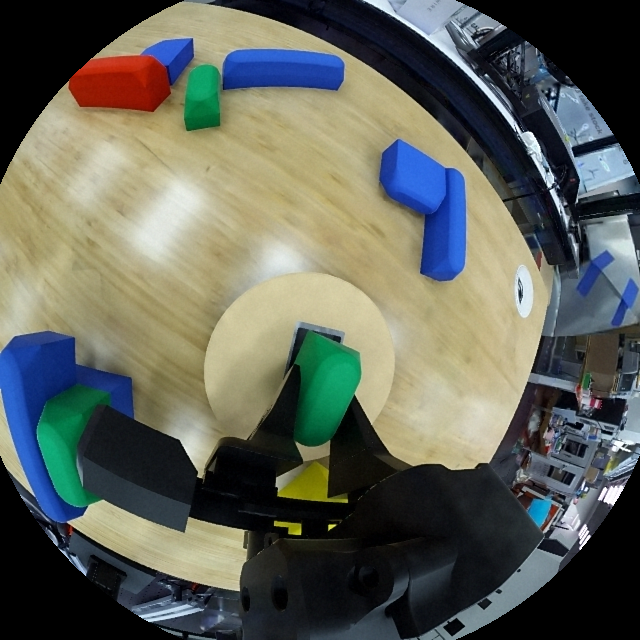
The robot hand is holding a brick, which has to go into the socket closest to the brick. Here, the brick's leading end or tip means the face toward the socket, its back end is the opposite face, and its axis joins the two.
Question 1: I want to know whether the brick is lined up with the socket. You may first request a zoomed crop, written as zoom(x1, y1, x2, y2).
zoom(200, 270, 370, 440)
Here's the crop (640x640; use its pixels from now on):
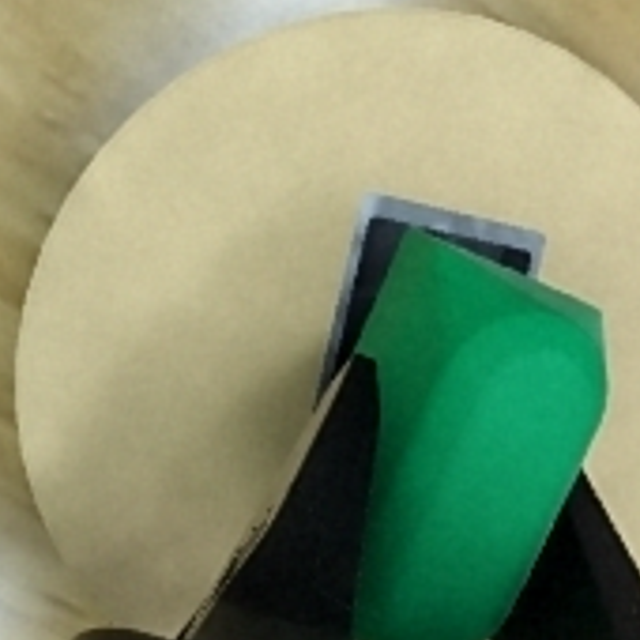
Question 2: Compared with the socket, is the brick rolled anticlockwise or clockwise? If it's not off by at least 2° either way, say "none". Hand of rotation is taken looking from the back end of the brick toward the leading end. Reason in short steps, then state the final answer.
Across its leading end, its midline runs from (348, 570) to (486, 259)
Matched to the socket, that would run from (375, 575) to (458, 250)
So it's rolled about 10° clockwise
Answer: Clockwise
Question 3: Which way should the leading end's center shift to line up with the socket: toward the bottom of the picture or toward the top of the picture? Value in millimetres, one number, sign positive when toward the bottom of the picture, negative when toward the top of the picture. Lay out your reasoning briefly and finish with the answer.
Leading end at (415, 421), socket at (413, 402)
Gap along the axis ≈ 8.3 mm
Pushed straight in, it lands at (402, 408)
Its miss has a component of 5.1 px toward the bottom of the picture
Scale that way ≈ 5.01 px/mm
Offset = 5.1 / 5.01 = 1.0 mm
Answer: -1.0
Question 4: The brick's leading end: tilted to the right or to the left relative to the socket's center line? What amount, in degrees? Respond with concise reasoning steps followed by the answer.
Leading end at (415, 421)
30 mm back along its center line: (467, 485)
If it were straight, that would be at (472, 479)
The difference has a component of 5.2 px to the left
At about 6.33 px/mm, that's 5.2 / 6.33 = 0.8 mm
Its back end leans asin(0.8 / 30) = 2° that way, so its leading end points to the right
Answer: Right, 2°
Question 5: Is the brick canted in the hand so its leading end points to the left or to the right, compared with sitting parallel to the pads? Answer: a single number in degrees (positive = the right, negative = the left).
0
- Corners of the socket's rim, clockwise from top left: (369, 214), (533, 251), (454, 564), (293, 548)
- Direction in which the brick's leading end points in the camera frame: [-0.29, -0.09, 0.95]
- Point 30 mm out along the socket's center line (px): (467, 453)
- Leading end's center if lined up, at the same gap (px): (426, 414)
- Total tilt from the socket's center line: 2°
